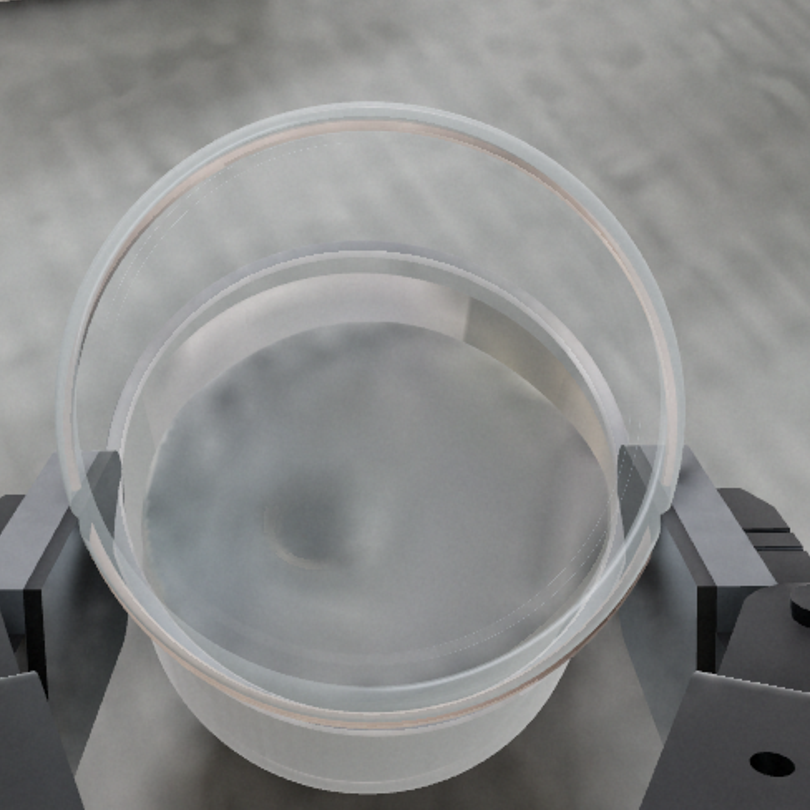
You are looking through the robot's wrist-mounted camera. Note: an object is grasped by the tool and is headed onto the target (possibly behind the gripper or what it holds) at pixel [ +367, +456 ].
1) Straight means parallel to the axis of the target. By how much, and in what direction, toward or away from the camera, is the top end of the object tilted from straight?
13.1° toward the camera
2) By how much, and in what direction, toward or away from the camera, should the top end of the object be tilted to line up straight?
13.1° away from the camera
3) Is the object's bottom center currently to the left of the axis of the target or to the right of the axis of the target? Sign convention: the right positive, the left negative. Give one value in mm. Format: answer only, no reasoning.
-0.6
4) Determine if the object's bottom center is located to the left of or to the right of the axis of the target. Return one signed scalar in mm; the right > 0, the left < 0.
-0.6
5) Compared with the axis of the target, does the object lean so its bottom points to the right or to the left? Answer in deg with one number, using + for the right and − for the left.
2.0
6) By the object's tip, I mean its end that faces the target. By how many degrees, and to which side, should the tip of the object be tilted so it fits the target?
2.0° to the left
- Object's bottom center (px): x=365, y=398
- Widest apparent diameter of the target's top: 538 px
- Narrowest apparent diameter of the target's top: 494 px
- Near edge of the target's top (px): x=350, y=735
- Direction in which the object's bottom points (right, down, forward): [0.07, 0.40, 0.91]
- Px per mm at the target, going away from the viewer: 8.3
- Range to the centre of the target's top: 15.9 cm
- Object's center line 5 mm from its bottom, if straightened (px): x=367, y=375
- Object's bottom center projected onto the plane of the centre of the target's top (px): x=362, y=459
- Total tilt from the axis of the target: 13.2 deg
